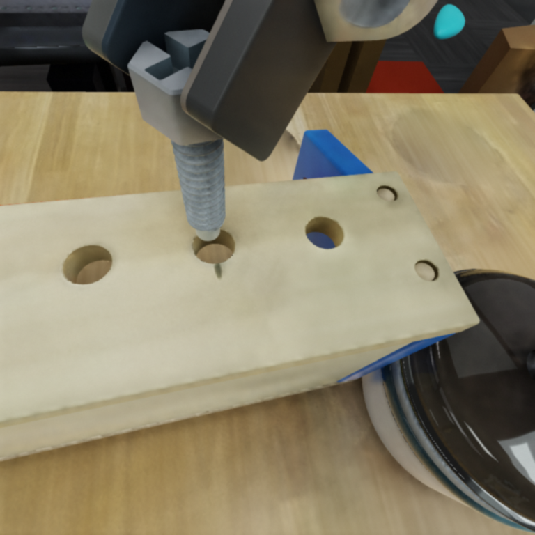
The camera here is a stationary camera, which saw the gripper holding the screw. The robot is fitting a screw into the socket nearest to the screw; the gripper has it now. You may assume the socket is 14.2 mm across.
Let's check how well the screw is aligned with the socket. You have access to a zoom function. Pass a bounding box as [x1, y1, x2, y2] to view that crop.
[100, 130, 300, 330]
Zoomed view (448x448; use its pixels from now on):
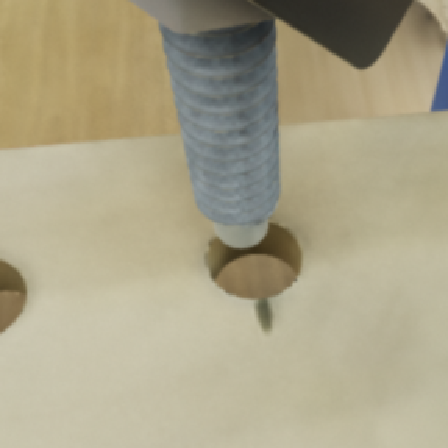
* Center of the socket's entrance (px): (255, 257)
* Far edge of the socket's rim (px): (251, 219)
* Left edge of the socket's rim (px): (206, 260)
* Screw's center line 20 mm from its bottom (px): (230, 128)
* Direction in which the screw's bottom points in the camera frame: [-0.10, 0.47, 0.88]
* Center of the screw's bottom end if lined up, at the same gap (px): (252, 218)
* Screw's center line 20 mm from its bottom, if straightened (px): (231, 126)
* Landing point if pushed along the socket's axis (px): (245, 267)
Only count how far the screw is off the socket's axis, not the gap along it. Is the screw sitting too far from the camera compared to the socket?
No
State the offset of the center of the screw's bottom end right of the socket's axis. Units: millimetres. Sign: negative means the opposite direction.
-2
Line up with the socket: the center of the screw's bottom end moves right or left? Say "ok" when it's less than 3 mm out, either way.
ok
